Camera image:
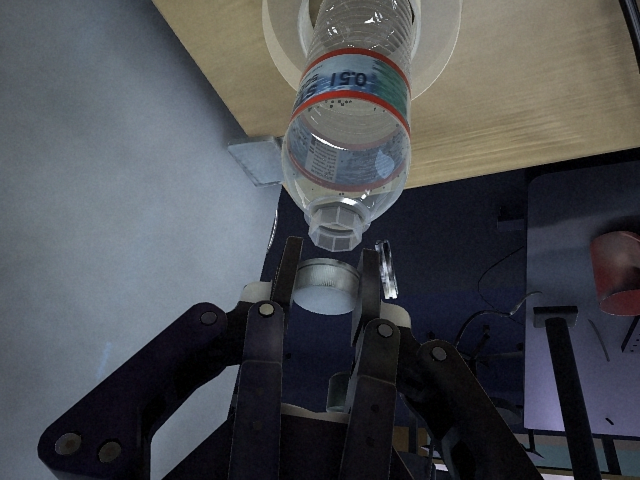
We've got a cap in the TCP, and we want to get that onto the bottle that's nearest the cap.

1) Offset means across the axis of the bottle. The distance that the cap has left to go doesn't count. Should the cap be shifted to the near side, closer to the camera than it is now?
Yes
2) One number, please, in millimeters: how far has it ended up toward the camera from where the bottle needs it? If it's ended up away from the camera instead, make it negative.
-5 mm
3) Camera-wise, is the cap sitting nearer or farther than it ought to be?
farther
